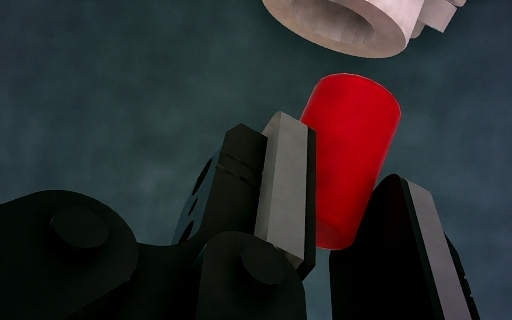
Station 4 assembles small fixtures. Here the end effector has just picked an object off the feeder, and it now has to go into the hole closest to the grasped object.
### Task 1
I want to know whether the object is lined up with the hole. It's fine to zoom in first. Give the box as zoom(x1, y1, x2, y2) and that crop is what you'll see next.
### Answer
zoom(222, 0, 512, 290)
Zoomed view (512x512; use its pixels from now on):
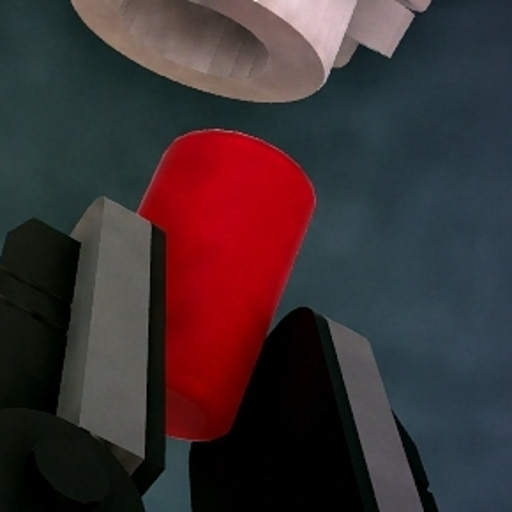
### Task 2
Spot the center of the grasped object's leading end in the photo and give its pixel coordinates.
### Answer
(241, 175)
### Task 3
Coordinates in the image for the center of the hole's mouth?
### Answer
(193, 38)
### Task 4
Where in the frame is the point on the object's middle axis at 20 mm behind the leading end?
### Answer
(177, 327)
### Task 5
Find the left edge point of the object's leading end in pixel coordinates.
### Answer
(167, 144)
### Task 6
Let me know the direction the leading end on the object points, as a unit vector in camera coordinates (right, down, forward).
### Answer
[0.40, -0.83, 0.39]
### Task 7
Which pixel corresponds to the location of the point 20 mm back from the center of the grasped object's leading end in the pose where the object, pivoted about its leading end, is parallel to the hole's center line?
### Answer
(176, 341)
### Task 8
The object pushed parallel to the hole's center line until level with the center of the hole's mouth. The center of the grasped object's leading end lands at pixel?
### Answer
(283, 68)
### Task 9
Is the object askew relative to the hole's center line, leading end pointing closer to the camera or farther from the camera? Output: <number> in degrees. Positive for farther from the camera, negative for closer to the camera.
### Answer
15
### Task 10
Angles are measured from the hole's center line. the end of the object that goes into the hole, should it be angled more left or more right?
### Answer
left
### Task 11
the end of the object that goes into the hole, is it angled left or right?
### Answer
right
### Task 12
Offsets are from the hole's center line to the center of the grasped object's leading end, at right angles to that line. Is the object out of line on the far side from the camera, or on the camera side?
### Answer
On the camera side, 1 mm.
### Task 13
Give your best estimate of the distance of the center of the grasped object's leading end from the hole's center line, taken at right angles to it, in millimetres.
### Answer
11 mm
